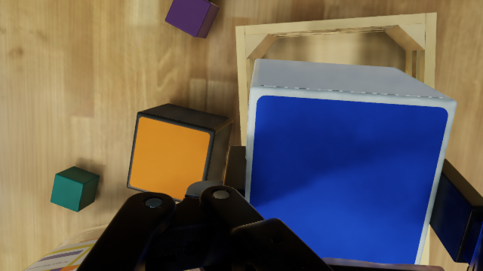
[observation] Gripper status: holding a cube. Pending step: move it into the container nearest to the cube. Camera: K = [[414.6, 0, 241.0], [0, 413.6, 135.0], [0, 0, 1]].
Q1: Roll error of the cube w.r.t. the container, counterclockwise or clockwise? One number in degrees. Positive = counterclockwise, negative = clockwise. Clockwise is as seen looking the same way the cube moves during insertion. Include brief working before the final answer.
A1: Across its leading end, its midline runs from x=250, y=124 to x=384, y=134
Matched to the container, that would run from x=250, y=132 to x=385, y=126
So it's rolled about 7° clockwise
Answer: -7

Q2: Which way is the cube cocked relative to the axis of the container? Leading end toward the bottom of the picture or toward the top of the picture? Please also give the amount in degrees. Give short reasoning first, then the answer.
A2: Leading end at x=317, y=129
50 mm back along its center line: x=331, y=165
If it were straight, that would be at x=314, y=149
The difference has a component of 16.0 px toward the bottom of the picture
At about 2.34 px/mm, that's 16.0 / 2.34 = 6.8 mm
Its tail end leans asin(6.8 / 50) = 8° that way, so its leading end points toward the top of the picture
Answer: Up, 8°

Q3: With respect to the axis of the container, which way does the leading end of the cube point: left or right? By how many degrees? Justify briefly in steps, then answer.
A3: Leading end at x=317, y=129
50 mm back along its center line: x=331, y=165
If it were straight, that would be at x=314, y=149
The difference has a component of 17.5 px right
At about 2.46 px/mm, that's 17.5 / 2.46 = 7.1 mm
Its tail end leans asin(7.1 / 50) = 8° that way, so its leading end points left
Answer: Left, 8°

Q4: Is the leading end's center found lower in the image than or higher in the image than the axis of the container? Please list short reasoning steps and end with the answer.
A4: Leading end at x=317, y=129, container at x=332, y=157
Gap along the axis ≈ 24.2 mm
Pushed straight in, it lands at x=318, y=122
Its miss has a component of 34.4 px toward the top of the picture
Scale that way ≈ 1.66 px/mm
Offset = 34.4 / 1.66 = 20.7 mm
Answer: Higher
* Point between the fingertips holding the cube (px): x=331, y=165
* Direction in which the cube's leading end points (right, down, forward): [0.06, -0.32, 0.95]
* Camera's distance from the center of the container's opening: 25.1 cm
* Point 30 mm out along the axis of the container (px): x=333, y=170
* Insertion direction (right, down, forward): [0.20, -0.18, 0.96]
